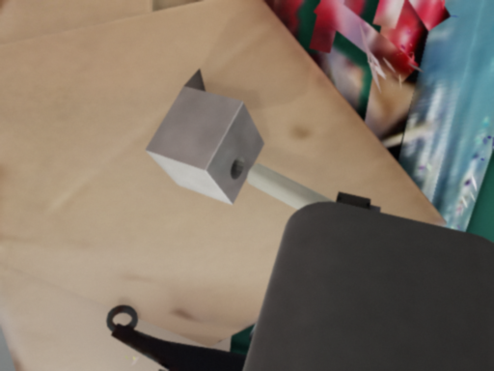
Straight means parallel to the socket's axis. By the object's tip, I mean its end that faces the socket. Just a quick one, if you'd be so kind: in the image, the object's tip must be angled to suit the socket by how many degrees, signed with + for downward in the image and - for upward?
+8°
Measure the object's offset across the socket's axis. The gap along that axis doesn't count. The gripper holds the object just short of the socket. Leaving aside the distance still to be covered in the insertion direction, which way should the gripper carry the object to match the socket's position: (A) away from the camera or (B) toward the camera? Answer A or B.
B
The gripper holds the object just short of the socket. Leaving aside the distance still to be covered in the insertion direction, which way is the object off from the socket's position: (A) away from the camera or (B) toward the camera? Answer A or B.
A
